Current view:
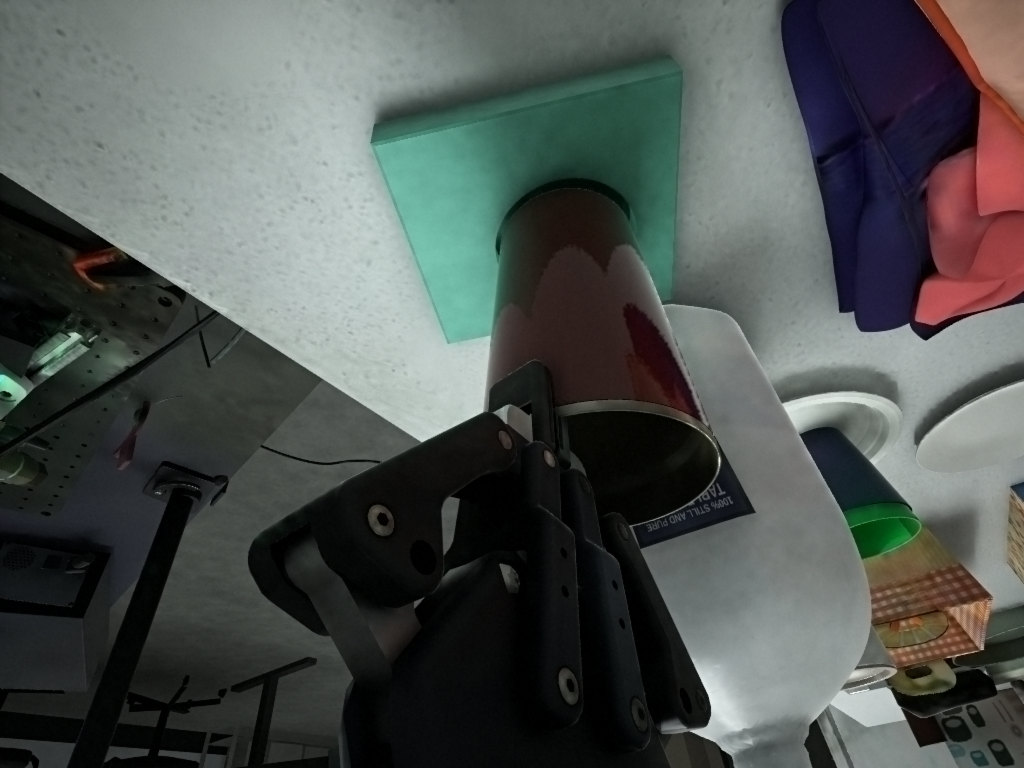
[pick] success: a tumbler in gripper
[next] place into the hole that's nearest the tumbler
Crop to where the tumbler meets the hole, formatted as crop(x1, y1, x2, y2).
crop(340, 30, 850, 540)
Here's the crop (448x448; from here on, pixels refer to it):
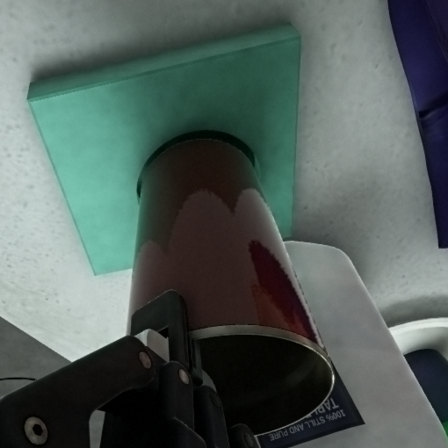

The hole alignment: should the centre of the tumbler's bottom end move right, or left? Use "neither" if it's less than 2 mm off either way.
neither

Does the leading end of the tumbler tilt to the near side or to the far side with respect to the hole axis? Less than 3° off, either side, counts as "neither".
neither

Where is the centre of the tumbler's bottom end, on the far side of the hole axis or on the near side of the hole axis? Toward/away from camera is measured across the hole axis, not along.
near side

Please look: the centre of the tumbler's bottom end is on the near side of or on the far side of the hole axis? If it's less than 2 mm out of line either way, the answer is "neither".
near side

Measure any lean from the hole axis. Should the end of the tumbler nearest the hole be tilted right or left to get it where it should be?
left

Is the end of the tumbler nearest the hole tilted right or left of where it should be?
right

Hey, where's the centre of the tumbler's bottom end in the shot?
[198, 189]

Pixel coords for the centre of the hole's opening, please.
[198, 189]

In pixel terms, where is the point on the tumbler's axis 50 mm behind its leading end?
[205, 246]

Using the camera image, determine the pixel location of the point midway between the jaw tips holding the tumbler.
[162, 311]

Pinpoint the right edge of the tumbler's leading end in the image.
[255, 174]

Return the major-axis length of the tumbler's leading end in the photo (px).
115 px

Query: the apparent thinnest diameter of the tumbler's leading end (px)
94 px

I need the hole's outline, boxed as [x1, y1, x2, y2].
[136, 130, 260, 238]

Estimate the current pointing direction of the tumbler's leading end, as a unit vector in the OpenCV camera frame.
[-0.02, -0.77, 0.63]

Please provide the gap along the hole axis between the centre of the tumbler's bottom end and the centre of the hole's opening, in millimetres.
4.7 mm

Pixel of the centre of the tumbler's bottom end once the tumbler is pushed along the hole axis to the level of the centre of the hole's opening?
[196, 185]
